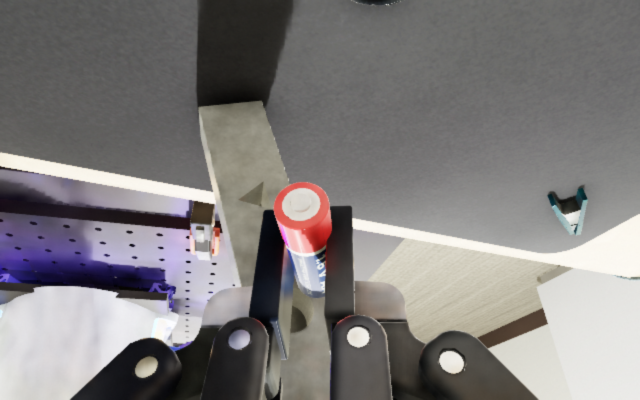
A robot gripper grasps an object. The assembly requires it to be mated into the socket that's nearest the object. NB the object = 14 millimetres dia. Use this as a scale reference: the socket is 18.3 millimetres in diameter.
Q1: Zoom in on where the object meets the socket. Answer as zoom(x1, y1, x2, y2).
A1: zoom(230, 180, 410, 360)
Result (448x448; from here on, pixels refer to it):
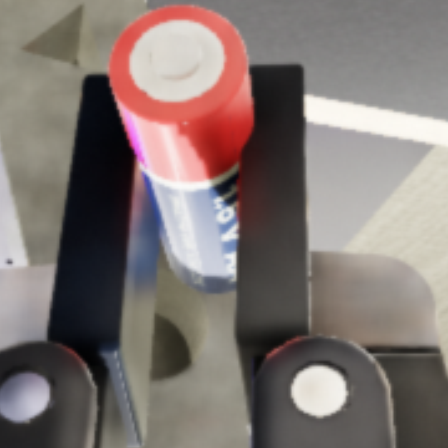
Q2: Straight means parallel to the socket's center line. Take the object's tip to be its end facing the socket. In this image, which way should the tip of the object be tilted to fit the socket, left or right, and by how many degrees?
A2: Left, 13 degrees
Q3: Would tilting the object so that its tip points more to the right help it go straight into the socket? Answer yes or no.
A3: no
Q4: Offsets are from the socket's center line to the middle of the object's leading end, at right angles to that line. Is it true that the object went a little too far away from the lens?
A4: Yes
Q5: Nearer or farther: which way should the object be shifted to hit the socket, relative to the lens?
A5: Nearer
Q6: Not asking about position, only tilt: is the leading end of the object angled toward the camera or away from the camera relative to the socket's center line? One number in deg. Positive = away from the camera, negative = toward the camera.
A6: 6
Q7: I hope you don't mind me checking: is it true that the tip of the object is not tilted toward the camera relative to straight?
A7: Yes
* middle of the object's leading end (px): [217, 247]
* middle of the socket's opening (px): [151, 322]
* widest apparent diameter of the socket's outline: 116 px
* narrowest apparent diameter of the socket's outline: 111 px
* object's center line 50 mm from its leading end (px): [176, 57]
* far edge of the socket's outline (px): [170, 271]
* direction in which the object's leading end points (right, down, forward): [0.08, 0.53, 0.84]
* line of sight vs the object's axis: 22°
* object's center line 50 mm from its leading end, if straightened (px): [297, 47]
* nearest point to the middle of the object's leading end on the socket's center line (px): [173, 255]
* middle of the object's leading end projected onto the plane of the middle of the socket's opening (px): [190, 314]
